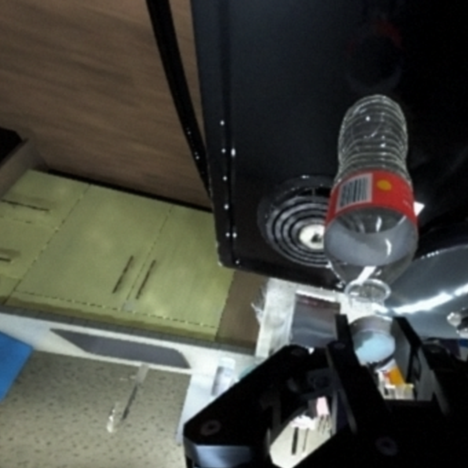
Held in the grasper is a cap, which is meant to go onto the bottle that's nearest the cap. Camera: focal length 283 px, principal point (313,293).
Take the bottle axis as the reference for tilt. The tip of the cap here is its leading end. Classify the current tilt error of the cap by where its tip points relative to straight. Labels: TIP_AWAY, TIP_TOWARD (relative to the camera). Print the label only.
TIP_AWAY
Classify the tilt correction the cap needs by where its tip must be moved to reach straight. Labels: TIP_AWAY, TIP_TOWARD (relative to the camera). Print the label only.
TIP_TOWARD
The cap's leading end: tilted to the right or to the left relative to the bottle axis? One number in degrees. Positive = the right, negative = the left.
-8
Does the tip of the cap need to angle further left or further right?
Further right
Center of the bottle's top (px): (366,306)
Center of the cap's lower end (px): (368,332)
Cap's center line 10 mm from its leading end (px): (371,346)
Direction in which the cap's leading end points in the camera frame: [0.02, -0.63, 0.78]
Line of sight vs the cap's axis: 47°
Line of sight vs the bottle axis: 63°
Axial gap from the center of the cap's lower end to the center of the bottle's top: 18.7 mm
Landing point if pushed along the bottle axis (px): (369,304)
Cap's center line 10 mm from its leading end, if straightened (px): (368,349)
